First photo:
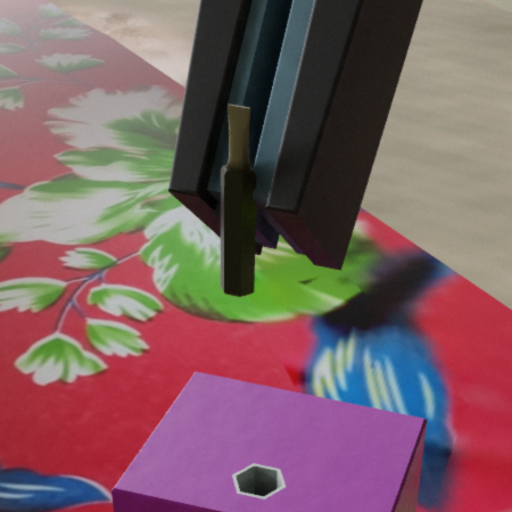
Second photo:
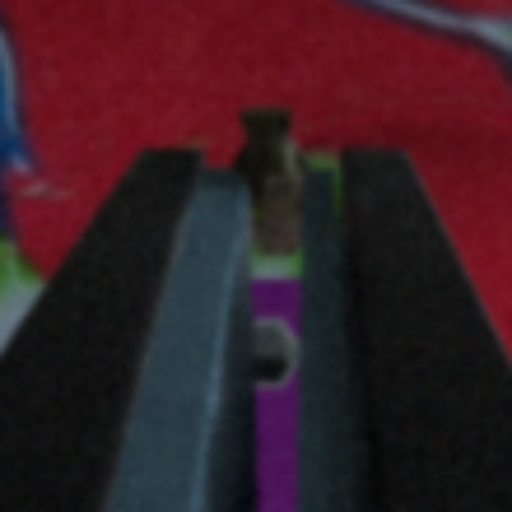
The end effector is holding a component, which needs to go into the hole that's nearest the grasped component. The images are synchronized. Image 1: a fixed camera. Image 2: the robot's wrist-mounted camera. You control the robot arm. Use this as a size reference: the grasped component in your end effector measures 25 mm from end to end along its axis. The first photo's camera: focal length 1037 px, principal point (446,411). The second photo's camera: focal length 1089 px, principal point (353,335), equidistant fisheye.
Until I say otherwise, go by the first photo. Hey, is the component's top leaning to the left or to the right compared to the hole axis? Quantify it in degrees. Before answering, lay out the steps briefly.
Leading end at (237,291)
20 mm back along its center line: (238,146)
If it were straight, that would be at (235,150)
The difference has a component of 3.6 px to the right
At about 8.25 px/mm, that's 3.6 / 8.25 = 0.4 mm
Its top leans asin(0.4 / 20) = 1° that way, so its leading end points to the left
So: 1° right

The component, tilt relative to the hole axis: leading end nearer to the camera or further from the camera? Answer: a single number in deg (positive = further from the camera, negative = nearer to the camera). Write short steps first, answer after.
If it were straight, the component would be seen about 59° from end-on
It's seen about 63° from end-on
Its top leans 63 - 59 = 4° further from the camera, so its leading end points nearer to the camera
So: -4
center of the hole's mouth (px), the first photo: (258,480)
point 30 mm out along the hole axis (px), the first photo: (258,316)
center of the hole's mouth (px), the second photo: (262,353)
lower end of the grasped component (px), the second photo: (277,234)
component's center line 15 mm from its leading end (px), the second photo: (271,171)
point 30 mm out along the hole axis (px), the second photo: (244,263)
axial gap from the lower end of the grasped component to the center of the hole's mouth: 34.0 mm
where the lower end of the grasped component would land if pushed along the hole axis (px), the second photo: (288,344)
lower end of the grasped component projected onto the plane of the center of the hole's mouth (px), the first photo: (240,481)

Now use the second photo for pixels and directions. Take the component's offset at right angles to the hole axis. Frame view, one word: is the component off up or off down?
up

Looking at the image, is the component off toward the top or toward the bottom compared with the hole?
It's off toward the top of the image.
